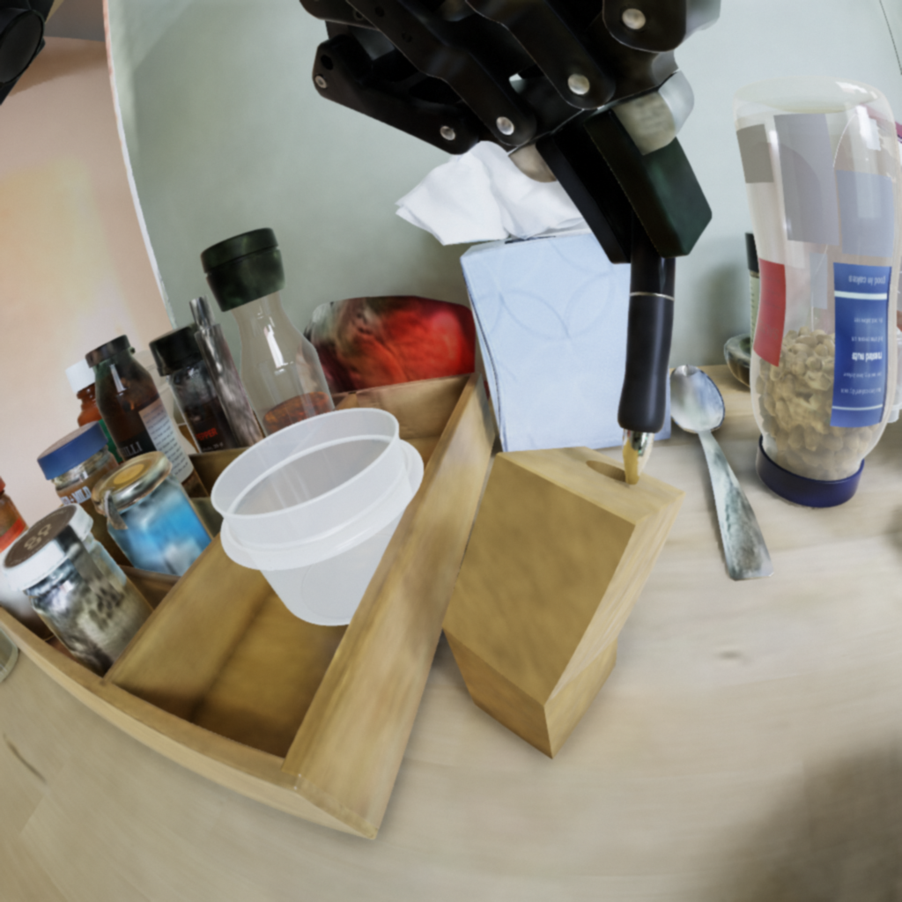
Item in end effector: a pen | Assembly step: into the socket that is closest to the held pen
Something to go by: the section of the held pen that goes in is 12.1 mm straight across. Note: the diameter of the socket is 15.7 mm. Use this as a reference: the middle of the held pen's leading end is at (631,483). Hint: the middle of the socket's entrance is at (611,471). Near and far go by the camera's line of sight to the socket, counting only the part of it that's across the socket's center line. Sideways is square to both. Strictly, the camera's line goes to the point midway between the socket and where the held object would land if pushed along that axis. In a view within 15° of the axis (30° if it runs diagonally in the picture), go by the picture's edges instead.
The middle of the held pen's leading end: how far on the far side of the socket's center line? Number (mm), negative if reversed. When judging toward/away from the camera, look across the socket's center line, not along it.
-10
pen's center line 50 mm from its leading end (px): (652,284)
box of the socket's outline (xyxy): [585, 460, 637, 483]
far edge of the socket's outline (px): (614,466)
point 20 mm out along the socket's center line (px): (635,403)
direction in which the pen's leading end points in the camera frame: [-0.06, 0.97, 0.22]
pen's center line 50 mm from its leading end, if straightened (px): (691,293)
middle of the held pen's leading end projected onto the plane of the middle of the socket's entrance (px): (629,487)
